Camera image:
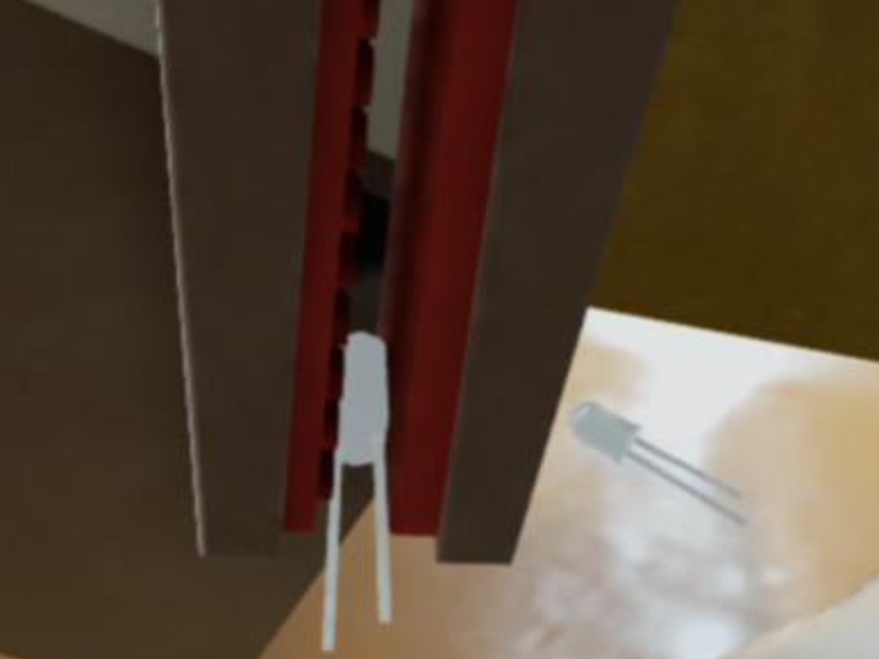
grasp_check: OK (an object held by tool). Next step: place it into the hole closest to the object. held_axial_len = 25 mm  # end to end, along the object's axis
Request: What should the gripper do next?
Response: Tilt the object's tail end 4° toward the viewer, pivoting on its leading end. Move the object 6.4 mm away from the viewer. Then guide it straight in.
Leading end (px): (359, 344)
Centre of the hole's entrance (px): (353, 237)
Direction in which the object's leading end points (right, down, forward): [-0.06, -0.71, 0.70]
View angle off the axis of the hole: 36°
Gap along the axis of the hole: 21.1 mm
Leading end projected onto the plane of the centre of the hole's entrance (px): (356, 169)
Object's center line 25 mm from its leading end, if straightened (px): (364, 624)
